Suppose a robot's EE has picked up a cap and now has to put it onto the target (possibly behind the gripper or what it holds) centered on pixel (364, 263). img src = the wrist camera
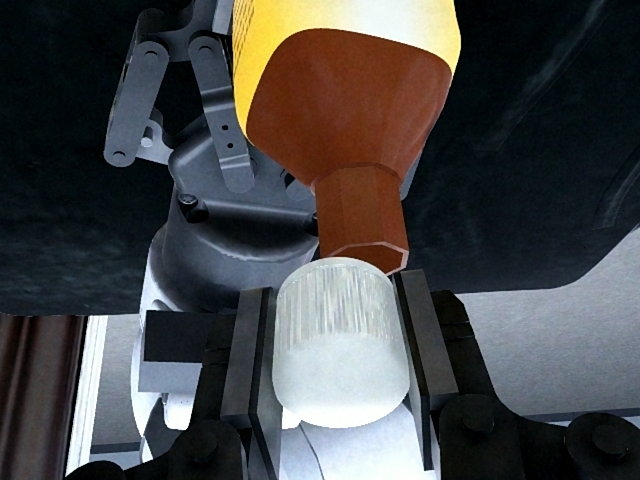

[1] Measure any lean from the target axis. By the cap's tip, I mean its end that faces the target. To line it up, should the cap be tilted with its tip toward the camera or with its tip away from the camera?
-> Tilt it 27° with its tip toward the camera.

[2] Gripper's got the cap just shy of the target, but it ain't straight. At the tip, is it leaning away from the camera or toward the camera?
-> Away

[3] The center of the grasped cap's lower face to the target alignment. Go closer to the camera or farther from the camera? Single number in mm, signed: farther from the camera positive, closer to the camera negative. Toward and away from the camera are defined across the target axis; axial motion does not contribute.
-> 0.7

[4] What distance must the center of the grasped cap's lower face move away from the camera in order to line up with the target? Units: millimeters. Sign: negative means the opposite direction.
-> 0.7
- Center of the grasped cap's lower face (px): (336, 304)
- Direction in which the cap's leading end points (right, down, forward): [-0.02, -0.57, 0.82]
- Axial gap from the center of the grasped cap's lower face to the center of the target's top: 10.7 mm
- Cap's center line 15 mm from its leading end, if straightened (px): (341, 365)
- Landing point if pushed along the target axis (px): (333, 265)
